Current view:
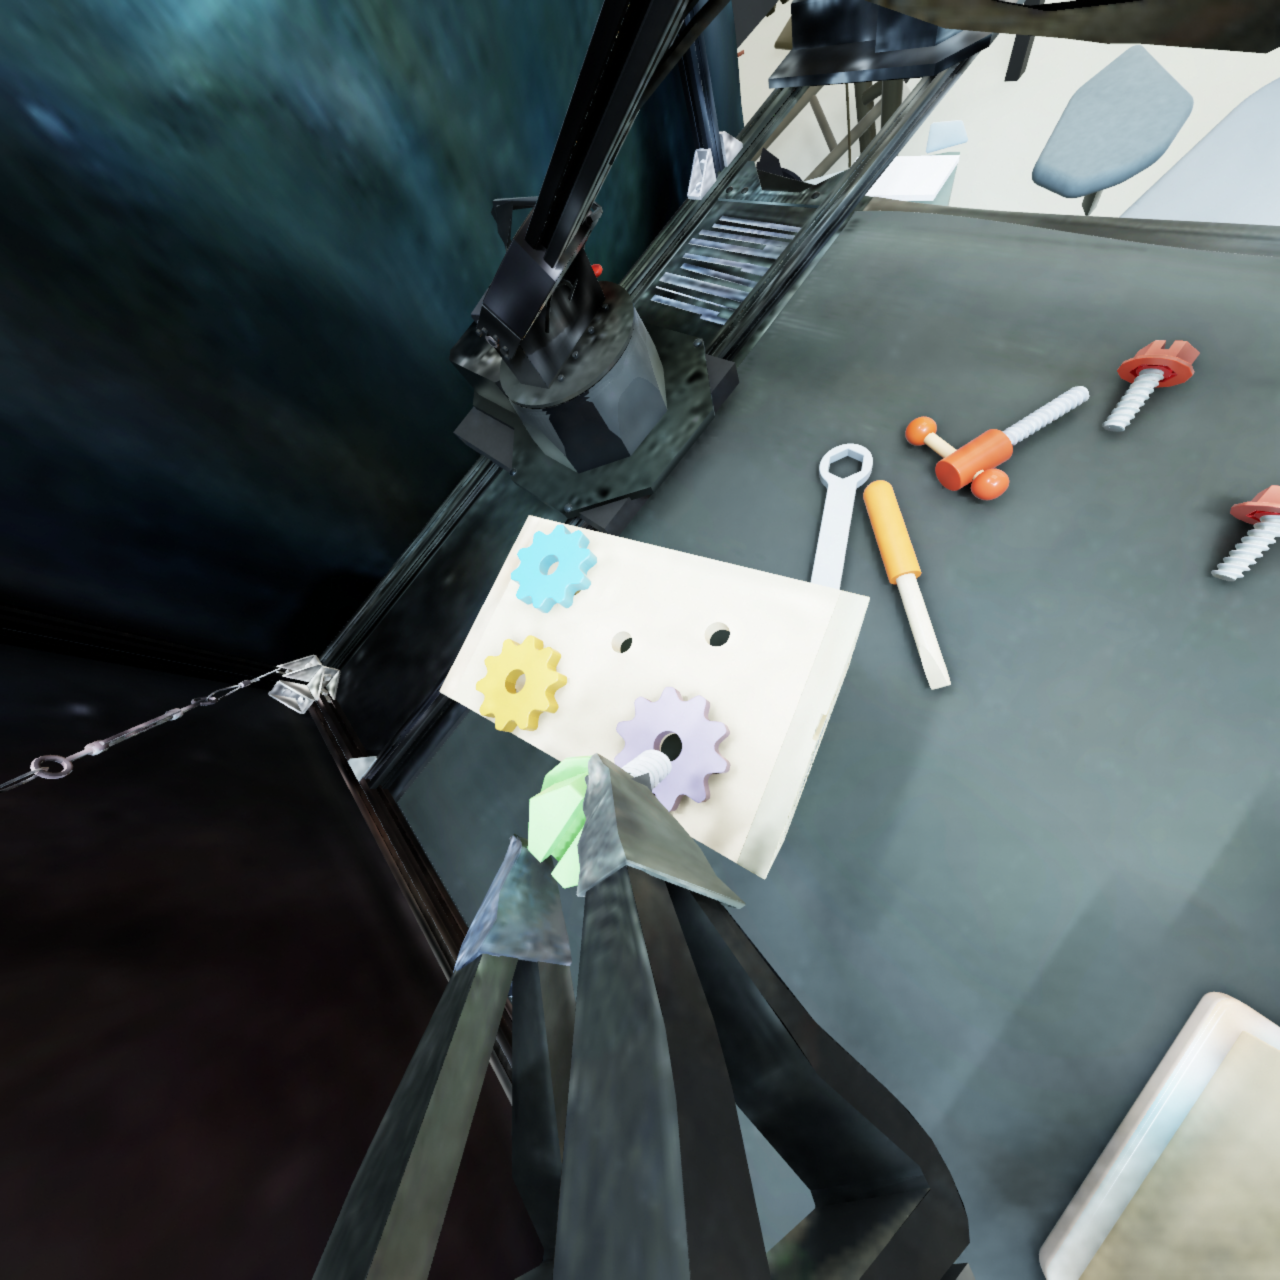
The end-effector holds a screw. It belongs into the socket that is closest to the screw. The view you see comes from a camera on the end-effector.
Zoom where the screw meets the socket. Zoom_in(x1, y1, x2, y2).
zoom_in(620, 690, 760, 830)
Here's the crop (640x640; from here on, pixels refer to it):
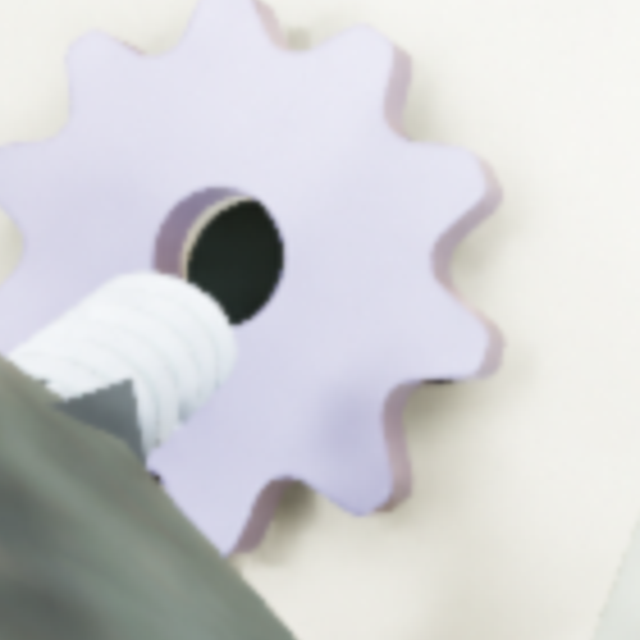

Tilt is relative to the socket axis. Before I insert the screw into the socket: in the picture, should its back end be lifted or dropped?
Lifted

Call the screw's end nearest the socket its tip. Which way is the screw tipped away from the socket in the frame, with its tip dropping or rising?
rising

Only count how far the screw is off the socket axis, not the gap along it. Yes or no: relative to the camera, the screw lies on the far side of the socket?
No

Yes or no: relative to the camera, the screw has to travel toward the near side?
No

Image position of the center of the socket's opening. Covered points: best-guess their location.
(217, 256)

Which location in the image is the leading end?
(175, 332)

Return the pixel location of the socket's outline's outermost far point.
(153, 244)

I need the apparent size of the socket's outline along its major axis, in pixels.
140

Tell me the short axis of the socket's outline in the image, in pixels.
128

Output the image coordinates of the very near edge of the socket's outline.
(282, 269)

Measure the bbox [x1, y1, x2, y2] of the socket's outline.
[153, 187, 282, 326]

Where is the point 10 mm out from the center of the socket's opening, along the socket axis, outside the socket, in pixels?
(183, 247)

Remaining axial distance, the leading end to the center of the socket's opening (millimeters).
28.7 mm

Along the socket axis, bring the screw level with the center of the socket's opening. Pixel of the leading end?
(277, 347)
